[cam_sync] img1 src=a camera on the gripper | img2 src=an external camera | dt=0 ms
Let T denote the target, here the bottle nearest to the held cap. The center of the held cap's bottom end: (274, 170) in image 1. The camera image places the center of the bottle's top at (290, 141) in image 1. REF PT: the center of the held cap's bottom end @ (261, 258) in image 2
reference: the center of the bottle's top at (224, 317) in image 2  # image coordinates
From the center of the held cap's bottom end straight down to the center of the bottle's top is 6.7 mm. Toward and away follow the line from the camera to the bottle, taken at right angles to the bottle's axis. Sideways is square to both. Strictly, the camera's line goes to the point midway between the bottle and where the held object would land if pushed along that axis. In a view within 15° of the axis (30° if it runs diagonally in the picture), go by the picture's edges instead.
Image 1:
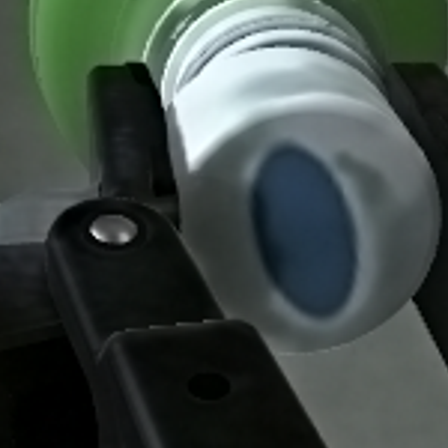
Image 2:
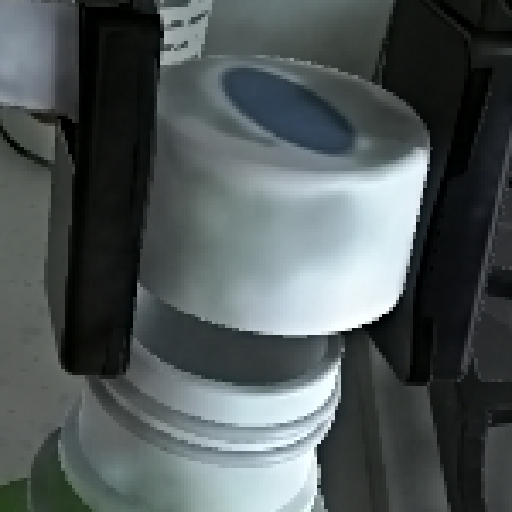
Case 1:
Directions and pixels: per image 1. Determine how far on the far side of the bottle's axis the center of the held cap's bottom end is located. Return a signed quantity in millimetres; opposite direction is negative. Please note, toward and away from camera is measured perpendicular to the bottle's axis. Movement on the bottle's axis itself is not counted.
0.0
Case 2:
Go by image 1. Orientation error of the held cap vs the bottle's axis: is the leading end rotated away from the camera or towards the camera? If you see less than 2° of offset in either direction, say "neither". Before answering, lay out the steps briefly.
Leading end at (274, 170)
10 mm back along its center line: (291, 206)
If it were straight, that would be at (287, 200)
The difference has a component of 6.7 px away from the camera
At about 8.67 px/mm, that's 6.7 / 8.67 = 0.8 mm
Its rear end leans asin(0.8 / 10) = 5° that way, so its leading end points towards the camera
Answer: Towards
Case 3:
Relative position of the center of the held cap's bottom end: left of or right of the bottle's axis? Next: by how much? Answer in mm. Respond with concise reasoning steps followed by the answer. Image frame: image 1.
Leading end at (274, 170), bottle at (290, 141)
Gap along the axis ≈ 6.7 mm
Pushed straight on, it lands at (266, 152)
Its miss has a component of 26.1 px left
Scale that way ≈ 8.4 px/mm
Offset = 26.1 / 8.4 = 3.1 mm
Answer: Left, 3.1 mm
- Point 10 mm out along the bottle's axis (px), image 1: (303, 168)
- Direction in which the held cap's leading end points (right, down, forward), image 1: [-0.07, -0.30, 0.95]
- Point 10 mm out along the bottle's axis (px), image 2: (243, 236)
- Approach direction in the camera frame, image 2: [-0.21, 0.85, 0.48]
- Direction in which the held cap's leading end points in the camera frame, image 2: [-0.15, 0.89, 0.44]
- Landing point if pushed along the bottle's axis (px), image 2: (248, 311)
